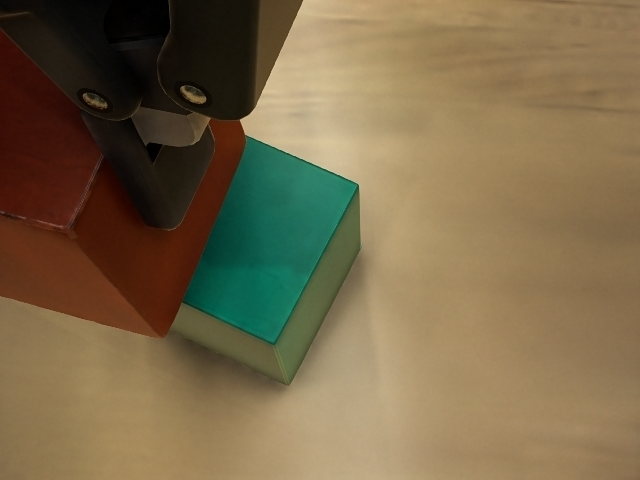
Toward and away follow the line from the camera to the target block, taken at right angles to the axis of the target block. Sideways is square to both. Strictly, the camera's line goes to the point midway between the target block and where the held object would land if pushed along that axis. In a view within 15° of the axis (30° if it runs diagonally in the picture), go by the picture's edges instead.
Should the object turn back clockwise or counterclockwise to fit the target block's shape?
clockwise
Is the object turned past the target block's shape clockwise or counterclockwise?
counterclockwise
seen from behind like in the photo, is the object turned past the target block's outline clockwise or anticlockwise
anticlockwise
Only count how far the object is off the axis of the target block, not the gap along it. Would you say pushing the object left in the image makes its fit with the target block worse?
Yes
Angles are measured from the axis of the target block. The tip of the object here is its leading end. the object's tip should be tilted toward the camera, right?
no
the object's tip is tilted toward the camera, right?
yes
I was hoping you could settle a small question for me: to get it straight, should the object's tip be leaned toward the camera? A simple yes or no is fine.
No
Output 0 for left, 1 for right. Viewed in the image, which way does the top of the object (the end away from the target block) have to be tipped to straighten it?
1
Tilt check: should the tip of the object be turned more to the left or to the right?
left
